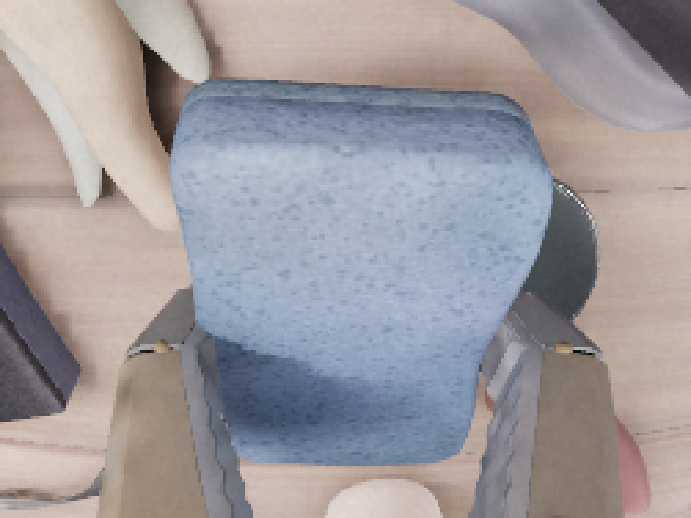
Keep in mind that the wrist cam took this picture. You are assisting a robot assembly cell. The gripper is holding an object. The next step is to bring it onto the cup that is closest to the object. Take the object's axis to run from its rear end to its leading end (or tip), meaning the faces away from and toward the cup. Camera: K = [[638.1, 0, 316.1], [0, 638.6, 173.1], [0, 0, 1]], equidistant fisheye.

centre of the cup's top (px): (484,281)
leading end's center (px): (350,289)
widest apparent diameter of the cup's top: 252 px
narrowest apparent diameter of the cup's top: 197 px
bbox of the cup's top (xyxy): [356, 166, 601, 374]
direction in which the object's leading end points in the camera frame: [0.01, -0.65, 0.76]
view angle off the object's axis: 51°
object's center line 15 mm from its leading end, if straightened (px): (353,331)
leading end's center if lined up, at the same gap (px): (497,320)
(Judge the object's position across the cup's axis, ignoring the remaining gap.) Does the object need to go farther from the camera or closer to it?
Farther from the camera, by 19.0 mm.
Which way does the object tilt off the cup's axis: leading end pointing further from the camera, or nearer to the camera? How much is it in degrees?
14° nearer
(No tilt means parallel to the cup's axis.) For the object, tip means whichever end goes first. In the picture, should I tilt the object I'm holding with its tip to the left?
Yes
